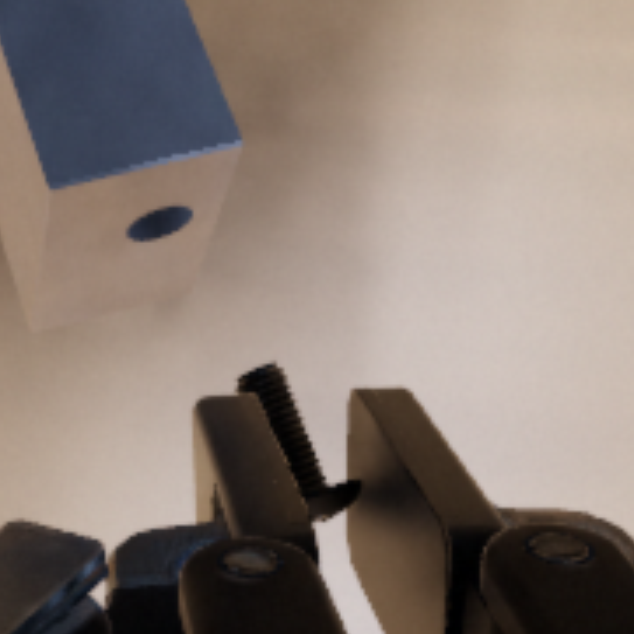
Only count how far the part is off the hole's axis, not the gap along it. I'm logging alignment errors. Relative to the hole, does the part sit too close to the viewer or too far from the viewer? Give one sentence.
It sits too far from the viewer.
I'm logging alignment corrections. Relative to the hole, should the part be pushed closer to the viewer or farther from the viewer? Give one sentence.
It should be pushed closer to the viewer.
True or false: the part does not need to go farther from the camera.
True
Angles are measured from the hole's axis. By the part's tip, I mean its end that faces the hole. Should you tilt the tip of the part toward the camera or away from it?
away
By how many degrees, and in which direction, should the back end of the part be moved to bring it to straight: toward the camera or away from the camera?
9°, toward the camera
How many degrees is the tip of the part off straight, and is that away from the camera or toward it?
9°, toward the camera
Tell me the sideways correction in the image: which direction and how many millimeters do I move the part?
Left, 4.5 mm
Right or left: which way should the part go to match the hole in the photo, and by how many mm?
Left, 4.5 mm
